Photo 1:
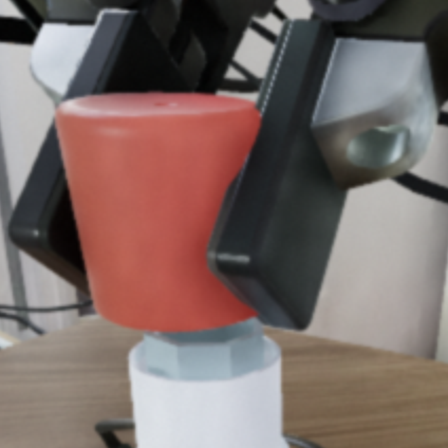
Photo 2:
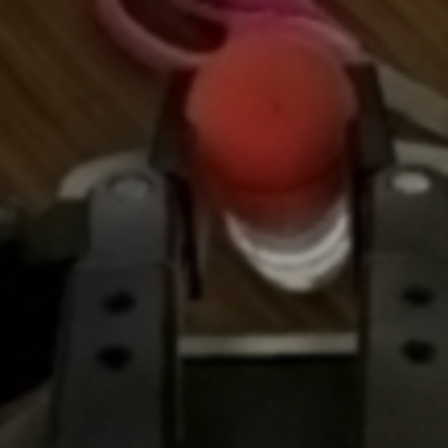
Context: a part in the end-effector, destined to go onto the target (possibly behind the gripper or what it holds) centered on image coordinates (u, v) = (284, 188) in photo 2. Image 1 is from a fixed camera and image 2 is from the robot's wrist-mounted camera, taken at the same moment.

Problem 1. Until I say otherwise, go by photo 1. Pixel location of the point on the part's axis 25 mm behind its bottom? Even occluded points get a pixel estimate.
(167, 115)
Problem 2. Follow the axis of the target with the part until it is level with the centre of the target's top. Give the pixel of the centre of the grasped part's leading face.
(194, 335)
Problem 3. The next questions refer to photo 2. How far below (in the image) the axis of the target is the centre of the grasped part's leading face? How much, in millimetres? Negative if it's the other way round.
-4.5
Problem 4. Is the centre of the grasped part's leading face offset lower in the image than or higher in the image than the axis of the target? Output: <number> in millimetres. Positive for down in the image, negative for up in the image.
-4.5
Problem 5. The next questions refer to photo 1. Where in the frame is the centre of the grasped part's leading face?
(192, 294)
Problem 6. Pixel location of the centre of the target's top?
(205, 325)
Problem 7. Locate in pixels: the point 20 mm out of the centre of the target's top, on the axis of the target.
(198, 197)
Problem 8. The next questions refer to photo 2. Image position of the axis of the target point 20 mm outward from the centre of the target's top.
(279, 169)
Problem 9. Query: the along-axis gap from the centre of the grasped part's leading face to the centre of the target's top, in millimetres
6.5 mm
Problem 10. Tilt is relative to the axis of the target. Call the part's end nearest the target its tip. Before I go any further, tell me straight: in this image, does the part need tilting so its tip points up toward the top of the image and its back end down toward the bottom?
Yes
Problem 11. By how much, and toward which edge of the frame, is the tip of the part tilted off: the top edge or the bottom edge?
5.7° toward the bottom edge
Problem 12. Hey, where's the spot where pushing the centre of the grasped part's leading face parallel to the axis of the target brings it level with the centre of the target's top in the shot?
(278, 164)
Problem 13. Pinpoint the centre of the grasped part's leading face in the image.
(277, 157)
